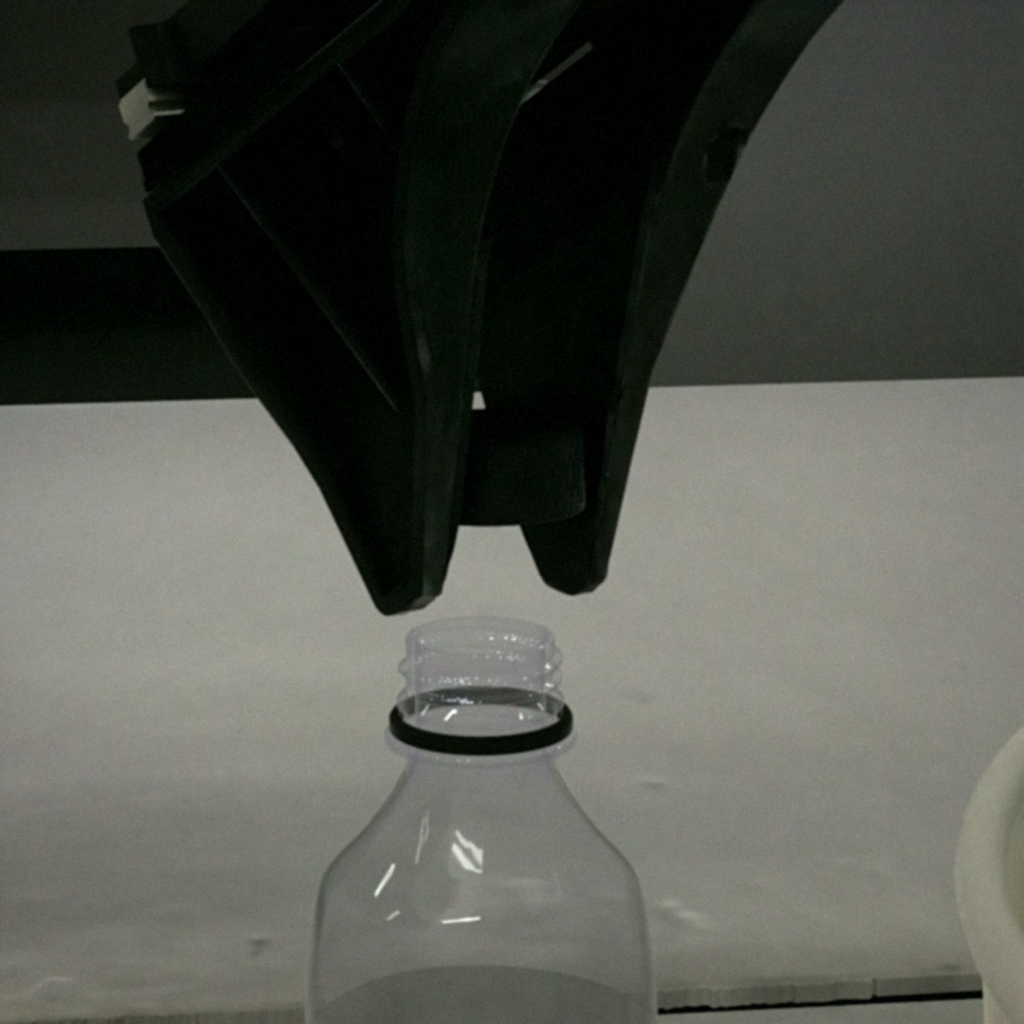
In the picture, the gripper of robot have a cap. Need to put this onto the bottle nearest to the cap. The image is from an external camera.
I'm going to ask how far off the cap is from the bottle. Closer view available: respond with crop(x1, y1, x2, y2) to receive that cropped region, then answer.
crop(320, 390, 690, 760)
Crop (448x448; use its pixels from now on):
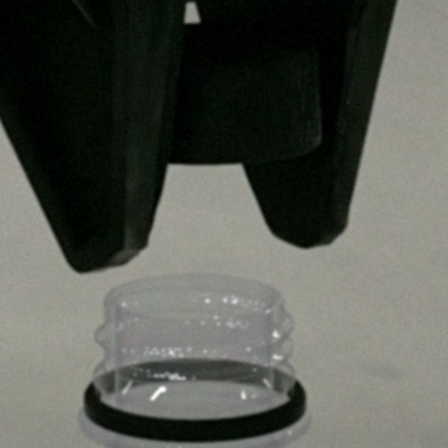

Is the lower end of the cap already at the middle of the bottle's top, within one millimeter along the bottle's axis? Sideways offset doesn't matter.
No

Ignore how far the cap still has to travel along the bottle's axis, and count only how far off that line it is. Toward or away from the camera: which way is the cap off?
Toward the camera

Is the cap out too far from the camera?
No
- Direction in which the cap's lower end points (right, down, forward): [0.01, 0.98, 0.21]
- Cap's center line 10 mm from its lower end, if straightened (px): (209, 70)
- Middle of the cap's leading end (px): (209, 142)
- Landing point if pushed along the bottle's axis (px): (210, 303)
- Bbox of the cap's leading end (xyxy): [99, 120, 320, 166]
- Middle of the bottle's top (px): (193, 297)
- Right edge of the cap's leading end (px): (320, 140)

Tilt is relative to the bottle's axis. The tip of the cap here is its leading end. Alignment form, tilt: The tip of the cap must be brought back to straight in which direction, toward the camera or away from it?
The tip must be brought back 2° away from the camera.

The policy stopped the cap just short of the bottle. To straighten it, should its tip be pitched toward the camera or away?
Its tip should be pitched away from the camera.
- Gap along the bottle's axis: 22.6 mm
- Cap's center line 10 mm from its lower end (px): (208, 69)
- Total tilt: 2 deg
